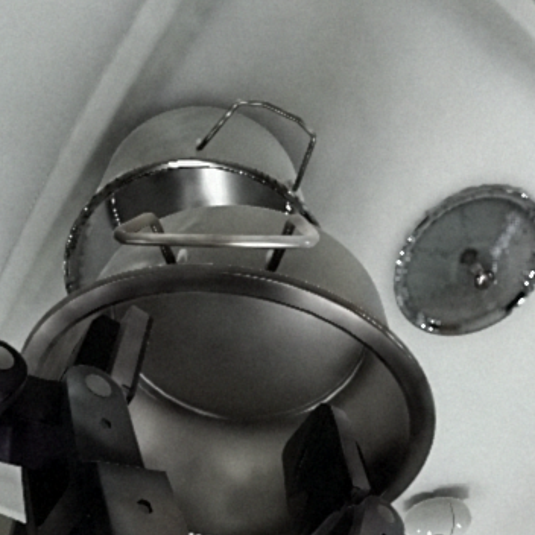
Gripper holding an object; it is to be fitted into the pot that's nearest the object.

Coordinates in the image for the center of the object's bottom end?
[238, 329]
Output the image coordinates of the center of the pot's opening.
[195, 285]
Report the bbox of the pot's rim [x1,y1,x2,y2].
[71, 170, 322, 374]
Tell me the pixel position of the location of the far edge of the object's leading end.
[235, 421]
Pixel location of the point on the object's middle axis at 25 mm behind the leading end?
[228, 388]
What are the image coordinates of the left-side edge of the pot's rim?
[70, 283]
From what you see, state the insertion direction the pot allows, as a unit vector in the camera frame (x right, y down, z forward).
[-0.01, -0.44, 0.90]
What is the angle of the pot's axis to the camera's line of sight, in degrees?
36
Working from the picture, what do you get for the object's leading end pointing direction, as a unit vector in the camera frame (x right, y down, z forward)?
[0.13, -0.42, 0.90]
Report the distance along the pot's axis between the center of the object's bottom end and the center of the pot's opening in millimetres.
33.8 mm
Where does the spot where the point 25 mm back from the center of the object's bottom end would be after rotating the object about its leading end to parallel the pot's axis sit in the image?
[241, 390]
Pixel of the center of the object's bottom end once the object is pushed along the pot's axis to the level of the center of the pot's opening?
[234, 265]
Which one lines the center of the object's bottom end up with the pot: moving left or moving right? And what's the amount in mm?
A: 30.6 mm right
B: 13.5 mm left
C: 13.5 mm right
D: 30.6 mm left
B
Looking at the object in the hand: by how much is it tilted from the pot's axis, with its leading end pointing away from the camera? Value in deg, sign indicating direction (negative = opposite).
1
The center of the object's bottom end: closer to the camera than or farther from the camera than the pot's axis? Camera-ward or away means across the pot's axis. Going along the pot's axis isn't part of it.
Closer
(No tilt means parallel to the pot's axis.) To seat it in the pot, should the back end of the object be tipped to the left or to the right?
right
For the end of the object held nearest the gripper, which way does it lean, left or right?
left
